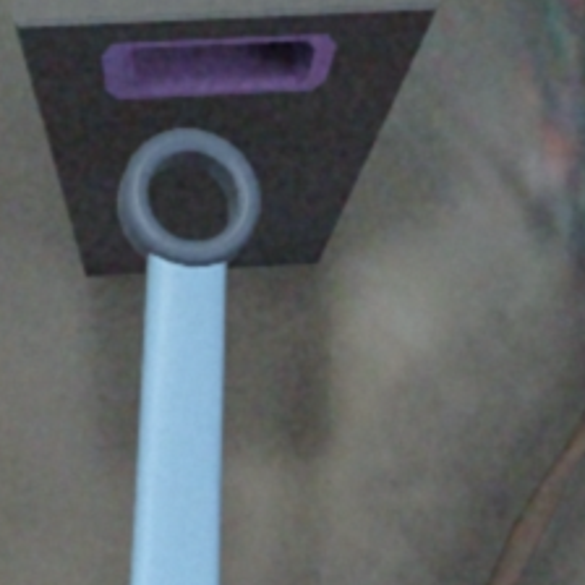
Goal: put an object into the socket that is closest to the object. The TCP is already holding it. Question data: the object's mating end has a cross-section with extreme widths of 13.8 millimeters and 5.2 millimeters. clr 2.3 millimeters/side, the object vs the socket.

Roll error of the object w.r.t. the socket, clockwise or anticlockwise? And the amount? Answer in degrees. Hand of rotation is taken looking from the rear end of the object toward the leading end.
Clockwise, 11 degrees
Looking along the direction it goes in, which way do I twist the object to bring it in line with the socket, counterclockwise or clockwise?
Twist it 11° counterclockwise.
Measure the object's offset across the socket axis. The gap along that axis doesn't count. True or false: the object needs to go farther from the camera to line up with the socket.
False
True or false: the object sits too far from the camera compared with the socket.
True
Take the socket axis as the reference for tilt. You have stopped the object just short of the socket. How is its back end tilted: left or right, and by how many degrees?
Left, 6°
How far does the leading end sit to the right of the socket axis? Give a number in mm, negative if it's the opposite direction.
-3.1
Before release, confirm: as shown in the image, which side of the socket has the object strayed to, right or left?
Left
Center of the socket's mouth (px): (218, 68)
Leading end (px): (191, 134)
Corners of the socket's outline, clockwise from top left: (121, 48), (317, 39), (305, 86), (126, 94)
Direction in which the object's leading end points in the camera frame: [0.03, -0.99, 0.10]
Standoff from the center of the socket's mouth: 5.8 mm
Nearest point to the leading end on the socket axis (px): (222, 124)
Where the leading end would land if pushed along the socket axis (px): (187, 79)
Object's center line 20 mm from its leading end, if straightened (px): (206, 332)
